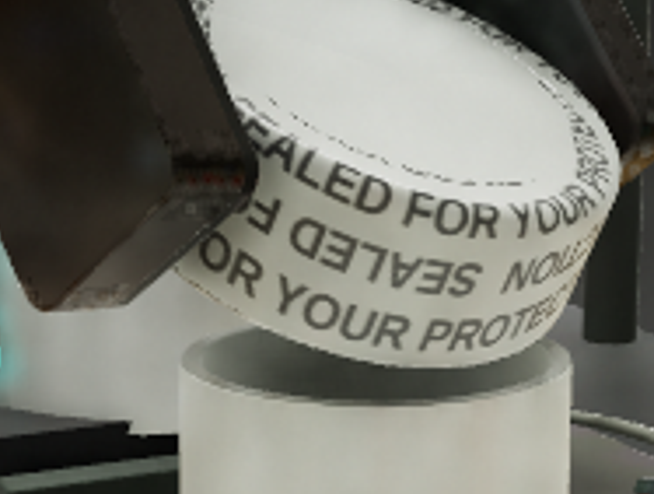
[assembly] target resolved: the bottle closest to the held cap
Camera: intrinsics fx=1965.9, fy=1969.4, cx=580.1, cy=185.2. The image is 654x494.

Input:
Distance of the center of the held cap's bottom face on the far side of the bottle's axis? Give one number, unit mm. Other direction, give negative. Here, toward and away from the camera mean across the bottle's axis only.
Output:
1

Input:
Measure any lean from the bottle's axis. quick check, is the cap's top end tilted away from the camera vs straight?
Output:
no

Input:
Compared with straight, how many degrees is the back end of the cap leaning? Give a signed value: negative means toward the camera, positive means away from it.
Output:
-20°

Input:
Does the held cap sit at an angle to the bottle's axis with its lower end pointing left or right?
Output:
Left

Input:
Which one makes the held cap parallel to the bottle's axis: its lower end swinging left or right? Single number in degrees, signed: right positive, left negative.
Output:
20
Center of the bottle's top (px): (377, 353)
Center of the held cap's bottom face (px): (331, 230)
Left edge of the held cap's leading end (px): (97, 157)
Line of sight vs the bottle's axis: 76°
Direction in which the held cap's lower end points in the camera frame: [-0.39, 0.82, 0.41]
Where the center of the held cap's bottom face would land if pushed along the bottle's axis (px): (330, 351)
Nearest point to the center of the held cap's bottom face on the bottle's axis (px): (378, 233)
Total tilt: 27°
